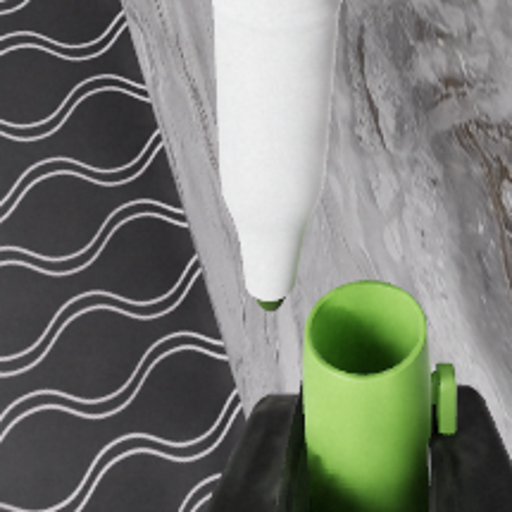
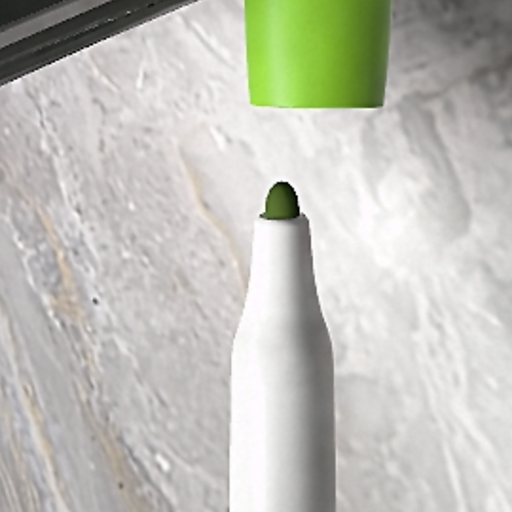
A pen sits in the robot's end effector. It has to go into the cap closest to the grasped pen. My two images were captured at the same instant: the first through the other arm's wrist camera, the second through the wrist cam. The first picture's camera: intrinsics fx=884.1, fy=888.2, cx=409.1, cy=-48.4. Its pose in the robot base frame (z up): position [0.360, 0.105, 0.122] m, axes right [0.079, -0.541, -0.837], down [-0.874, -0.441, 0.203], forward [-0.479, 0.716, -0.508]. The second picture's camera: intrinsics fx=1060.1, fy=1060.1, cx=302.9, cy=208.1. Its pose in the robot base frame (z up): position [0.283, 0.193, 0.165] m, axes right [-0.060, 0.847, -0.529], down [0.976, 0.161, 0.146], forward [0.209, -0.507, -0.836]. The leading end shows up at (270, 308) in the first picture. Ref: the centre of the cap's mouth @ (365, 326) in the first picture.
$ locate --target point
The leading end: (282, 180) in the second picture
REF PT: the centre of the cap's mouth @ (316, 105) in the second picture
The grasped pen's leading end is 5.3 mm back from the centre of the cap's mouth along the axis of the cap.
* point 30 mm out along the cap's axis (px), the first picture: (356, 35)
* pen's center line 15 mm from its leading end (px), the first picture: (273, 163)
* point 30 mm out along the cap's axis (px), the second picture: (311, 461)
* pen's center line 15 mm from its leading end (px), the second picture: (282, 370)
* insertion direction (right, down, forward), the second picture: [0.01, -0.99, -0.13]
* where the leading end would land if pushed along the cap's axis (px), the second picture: (282, 108)
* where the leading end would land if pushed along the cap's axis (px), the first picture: (274, 353)

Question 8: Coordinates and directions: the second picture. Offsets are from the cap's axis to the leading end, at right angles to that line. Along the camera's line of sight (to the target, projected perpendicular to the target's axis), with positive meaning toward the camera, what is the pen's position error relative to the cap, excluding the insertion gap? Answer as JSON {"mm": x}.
{"mm": 7.8}

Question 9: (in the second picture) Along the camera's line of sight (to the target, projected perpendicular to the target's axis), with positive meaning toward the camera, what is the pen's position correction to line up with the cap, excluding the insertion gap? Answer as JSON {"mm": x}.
{"mm": -7.8}

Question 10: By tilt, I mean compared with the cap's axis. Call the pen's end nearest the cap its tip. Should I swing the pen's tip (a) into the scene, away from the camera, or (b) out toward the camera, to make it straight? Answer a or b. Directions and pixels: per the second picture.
a

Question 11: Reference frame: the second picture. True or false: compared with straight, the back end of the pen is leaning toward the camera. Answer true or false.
false

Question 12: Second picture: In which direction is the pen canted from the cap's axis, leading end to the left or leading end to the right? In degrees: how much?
1 deg left

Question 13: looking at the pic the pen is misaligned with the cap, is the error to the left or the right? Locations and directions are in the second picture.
to the left

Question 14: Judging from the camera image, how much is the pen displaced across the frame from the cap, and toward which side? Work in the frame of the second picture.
2.6 mm toward the left
